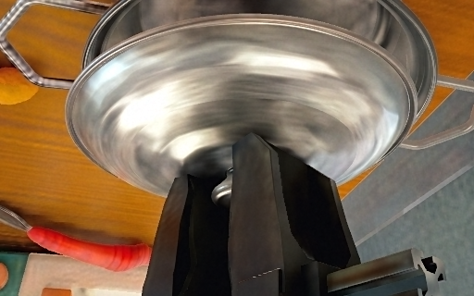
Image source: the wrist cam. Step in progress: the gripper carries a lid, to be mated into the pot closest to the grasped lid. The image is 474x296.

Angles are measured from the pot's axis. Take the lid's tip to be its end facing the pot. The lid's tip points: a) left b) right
a
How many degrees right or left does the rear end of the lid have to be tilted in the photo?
3° left.
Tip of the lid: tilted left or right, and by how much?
Left by 3°
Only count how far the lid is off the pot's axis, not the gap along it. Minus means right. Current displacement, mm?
4.1 mm
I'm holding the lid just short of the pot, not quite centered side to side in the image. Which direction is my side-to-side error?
Leftward.
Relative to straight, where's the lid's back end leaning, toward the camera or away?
It's leaning away from the camera.
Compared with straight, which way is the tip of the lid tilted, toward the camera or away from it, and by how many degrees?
Toward the camera, 3°
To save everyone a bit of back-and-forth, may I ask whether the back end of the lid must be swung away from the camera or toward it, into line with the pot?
Toward
